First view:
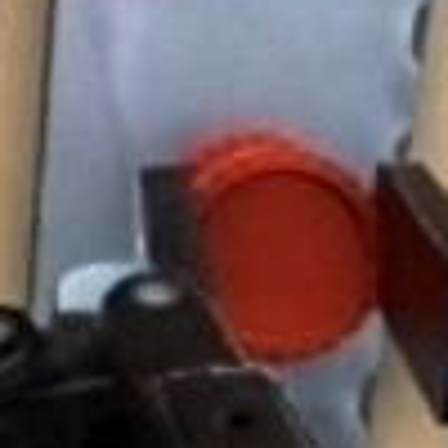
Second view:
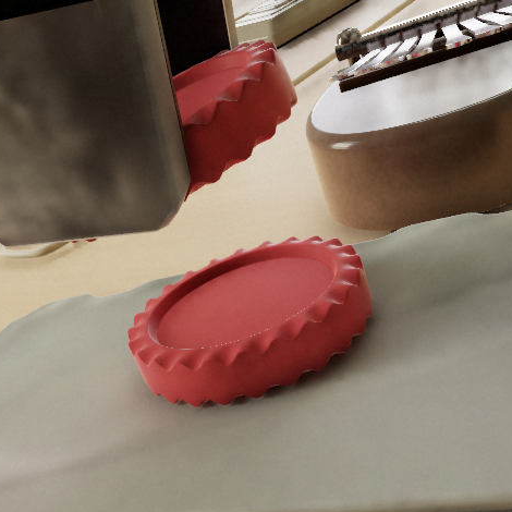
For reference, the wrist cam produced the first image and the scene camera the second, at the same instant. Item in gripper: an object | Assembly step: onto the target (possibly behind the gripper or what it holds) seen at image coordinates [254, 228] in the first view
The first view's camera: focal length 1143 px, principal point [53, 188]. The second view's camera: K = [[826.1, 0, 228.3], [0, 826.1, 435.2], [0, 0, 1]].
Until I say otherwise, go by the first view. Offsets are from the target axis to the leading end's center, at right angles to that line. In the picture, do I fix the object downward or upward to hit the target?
Fix it downward in the picture.
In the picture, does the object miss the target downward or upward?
It misses upward in the picture.
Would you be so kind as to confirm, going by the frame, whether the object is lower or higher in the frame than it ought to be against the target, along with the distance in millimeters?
Higher, 1 mm
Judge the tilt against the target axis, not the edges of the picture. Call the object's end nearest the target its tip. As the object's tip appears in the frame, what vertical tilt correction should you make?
Tip tilted up
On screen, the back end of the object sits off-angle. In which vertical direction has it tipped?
Up
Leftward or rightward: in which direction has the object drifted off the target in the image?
Leftward
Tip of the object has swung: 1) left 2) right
2
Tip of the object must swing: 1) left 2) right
1
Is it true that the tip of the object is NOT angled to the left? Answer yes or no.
yes
